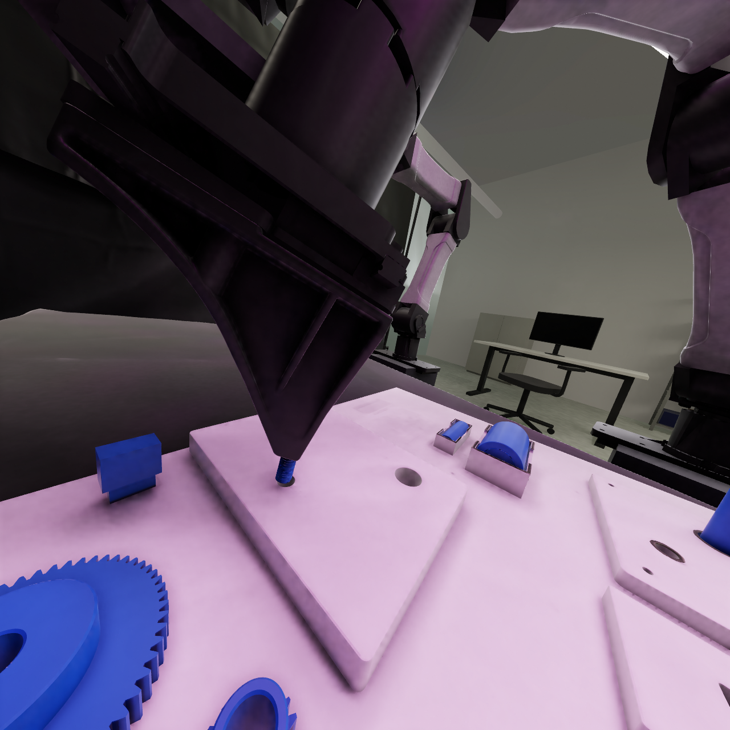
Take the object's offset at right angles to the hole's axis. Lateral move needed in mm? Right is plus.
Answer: 1.5 mm

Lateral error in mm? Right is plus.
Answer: -1.5 mm

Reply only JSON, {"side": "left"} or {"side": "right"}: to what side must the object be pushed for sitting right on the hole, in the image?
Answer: {"side": "right"}

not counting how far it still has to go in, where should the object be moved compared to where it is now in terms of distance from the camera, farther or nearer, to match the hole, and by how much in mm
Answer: farther, 2.7 mm

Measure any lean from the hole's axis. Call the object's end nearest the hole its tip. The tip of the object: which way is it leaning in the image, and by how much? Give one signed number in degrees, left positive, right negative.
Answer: 8°

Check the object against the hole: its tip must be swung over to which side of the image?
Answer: Right
